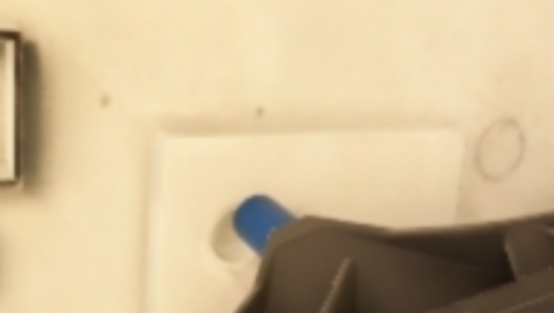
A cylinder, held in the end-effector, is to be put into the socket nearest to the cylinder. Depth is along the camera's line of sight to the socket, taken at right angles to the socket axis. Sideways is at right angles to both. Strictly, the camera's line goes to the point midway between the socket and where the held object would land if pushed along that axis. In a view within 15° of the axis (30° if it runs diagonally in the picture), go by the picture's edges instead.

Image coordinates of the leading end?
(257, 218)

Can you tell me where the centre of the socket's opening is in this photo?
(238, 236)

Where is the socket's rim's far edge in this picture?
(256, 252)

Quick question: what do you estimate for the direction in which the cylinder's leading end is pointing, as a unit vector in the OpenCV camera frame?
[-0.39, -0.23, 0.89]

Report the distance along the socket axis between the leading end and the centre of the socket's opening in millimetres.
1.6 mm

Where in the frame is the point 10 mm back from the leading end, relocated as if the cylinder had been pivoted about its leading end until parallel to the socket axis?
(270, 230)

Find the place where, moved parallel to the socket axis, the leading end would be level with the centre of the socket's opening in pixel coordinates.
(255, 217)

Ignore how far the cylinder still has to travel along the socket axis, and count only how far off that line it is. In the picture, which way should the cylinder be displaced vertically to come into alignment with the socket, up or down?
Down
